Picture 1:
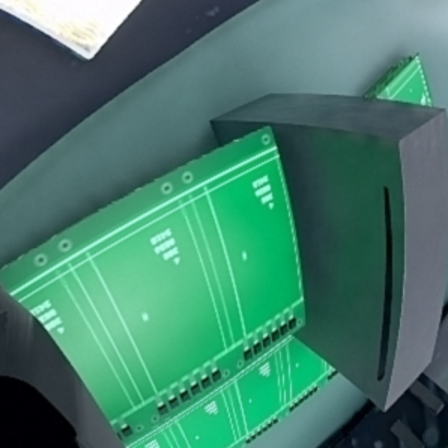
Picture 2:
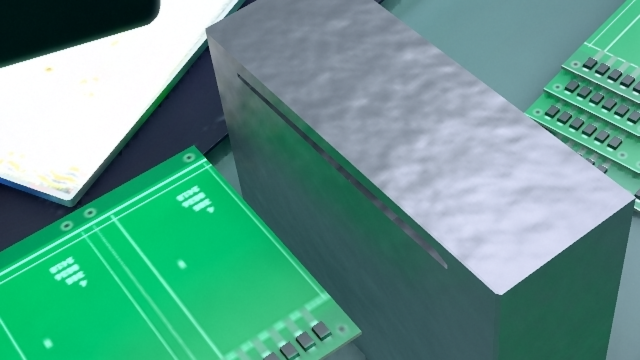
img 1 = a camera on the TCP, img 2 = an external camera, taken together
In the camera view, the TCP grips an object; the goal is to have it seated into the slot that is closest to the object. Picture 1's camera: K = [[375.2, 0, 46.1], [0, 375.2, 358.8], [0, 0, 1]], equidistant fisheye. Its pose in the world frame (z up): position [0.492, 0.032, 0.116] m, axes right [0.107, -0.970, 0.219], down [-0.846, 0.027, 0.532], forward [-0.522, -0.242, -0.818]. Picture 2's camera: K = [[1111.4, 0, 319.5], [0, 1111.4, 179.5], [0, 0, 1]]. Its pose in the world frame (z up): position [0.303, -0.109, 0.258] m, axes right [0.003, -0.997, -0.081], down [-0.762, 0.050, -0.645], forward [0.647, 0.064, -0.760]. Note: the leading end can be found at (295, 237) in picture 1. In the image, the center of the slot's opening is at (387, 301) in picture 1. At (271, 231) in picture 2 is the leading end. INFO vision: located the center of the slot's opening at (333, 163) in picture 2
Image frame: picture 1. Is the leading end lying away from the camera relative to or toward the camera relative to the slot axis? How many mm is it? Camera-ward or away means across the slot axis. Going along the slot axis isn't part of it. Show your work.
Picture 1: leading end at (295, 237), slot at (387, 301)
Picture 2: leading end at (271, 231), slot at (333, 163)
Let g be the gap along the axis, d the offset away from picture 1's camera, and s the offset downward in picture 1
s ≈ -36.3 mm
In picture 1 it looks 10.5 mm out along the axis: 0.76 g + 0.64 d + 0.11 s = 10.5
In picture 2 it looks 6.7 mm across the axis (down is positive): 1.0 d + 0.08 s = 6.7
Solving: g = 11.0 mm, d = 9.6 mm
Answer: Away, 9.6 mm
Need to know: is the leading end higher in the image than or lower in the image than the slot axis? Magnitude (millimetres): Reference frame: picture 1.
Higher, 36.3 mm
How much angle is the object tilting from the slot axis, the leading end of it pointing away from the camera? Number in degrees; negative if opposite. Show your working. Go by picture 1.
If it were straight, the object would be seen about 55° from end-on
It's seen about 54° from end-on
Its tail end leans 55 - 54 = 1° toward the camera, so its leading end points away from the camera
Answer: 1
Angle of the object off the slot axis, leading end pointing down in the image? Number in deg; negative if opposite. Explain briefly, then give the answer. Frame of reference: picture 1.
Leading end at (295, 237)
50 mm back along its center line: (184, 307)
If it were straight, that would be at (186, 311)
The difference has a component of 3.2 px up in the image
At about 3.19 px/mm, that's 3.2 / 3.19 = 1.0 mm
Its tail end leans asin(1.0 / 50) = 1° that way, so its leading end points down in the image
Answer: 1
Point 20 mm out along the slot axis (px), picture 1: (353, 333)
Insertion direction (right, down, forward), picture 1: [0.84, -0.53, -0.12]
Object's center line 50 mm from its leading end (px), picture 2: (104, 331)
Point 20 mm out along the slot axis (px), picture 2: (264, 206)
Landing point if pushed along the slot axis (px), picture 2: (304, 210)
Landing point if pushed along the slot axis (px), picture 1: (313, 224)
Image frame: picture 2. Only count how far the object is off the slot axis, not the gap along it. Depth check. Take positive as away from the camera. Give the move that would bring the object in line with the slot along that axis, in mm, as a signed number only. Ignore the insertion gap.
-37.1
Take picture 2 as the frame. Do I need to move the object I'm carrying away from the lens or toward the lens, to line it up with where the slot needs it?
I need to move it toward the lens.
